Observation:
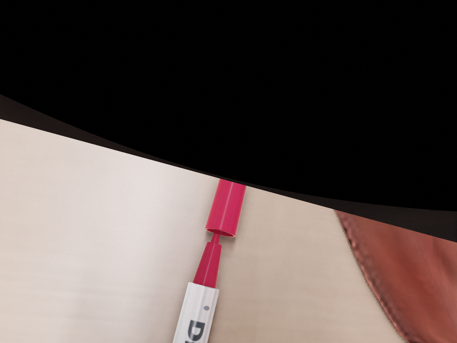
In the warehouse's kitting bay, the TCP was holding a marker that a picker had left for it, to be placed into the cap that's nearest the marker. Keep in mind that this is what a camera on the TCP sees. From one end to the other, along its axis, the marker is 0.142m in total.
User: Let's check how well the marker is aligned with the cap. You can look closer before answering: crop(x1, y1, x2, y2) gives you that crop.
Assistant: crop(150, 200, 250, 300)
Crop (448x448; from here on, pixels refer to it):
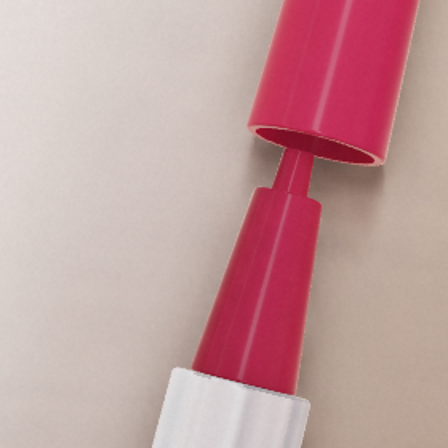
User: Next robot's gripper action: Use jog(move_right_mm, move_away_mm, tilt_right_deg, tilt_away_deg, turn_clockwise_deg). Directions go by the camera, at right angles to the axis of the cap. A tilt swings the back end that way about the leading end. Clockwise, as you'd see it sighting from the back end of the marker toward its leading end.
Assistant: jog(1.6, 2.0, -1, 0, 0)
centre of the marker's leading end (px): [299, 151]
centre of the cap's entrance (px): [314, 146]
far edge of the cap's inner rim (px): [312, 155]
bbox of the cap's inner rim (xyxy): [255, 127, 375, 163]
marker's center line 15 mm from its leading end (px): [266, 284]
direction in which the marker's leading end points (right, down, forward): [0.23, -0.91, 0.34]
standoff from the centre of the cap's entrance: 0.1 cm
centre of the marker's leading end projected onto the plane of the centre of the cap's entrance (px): [302, 140]
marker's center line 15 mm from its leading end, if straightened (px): [265, 284]
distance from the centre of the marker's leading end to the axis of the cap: 0.3 cm
